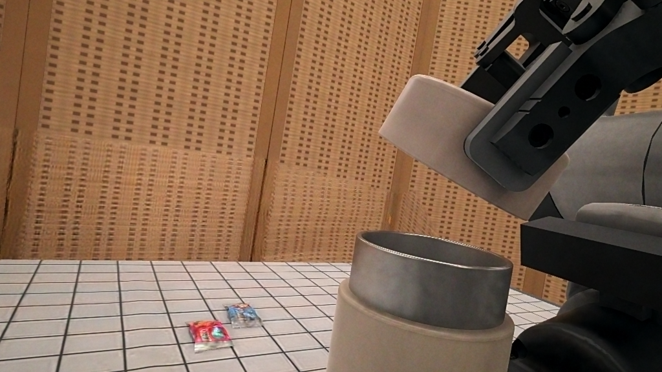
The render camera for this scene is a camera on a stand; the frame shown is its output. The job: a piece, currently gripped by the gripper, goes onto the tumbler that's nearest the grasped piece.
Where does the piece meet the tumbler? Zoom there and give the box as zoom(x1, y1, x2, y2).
zoom(360, 50, 660, 350)
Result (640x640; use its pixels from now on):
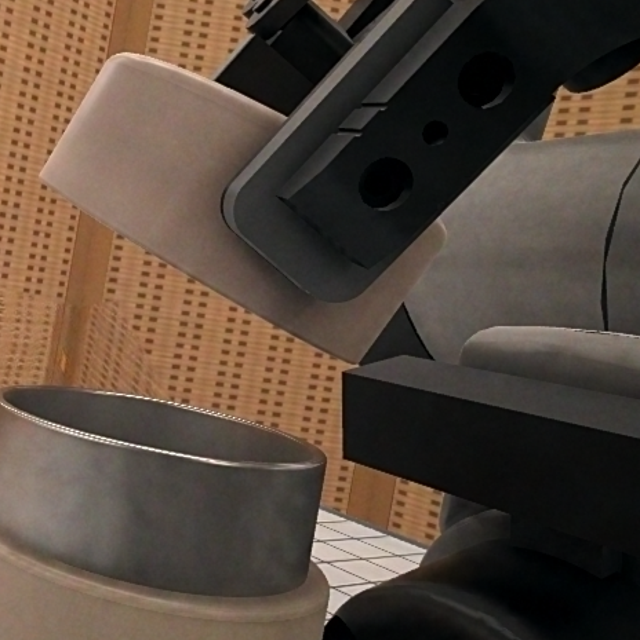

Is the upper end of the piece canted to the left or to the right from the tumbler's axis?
Right

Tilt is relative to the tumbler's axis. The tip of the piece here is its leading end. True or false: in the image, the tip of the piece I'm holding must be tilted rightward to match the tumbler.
True

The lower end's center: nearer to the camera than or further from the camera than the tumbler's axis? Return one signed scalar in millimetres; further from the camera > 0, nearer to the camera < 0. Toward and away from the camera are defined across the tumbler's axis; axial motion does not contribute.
+7.0

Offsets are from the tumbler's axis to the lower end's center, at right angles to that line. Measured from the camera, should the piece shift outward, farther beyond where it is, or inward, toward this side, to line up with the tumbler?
Inward

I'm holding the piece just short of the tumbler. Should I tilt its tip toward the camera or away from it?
Toward the camera.

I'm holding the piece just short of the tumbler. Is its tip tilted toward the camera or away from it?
Away from the camera.
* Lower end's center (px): (189, 266)
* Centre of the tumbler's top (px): (152, 418)
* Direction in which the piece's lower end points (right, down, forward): [-0.49, 0.85, 0.22]
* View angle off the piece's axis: 88°
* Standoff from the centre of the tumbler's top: 27.4 mm
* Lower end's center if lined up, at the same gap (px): (177, 263)
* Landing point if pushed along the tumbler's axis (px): (165, 415)
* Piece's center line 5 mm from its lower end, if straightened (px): (194, 238)
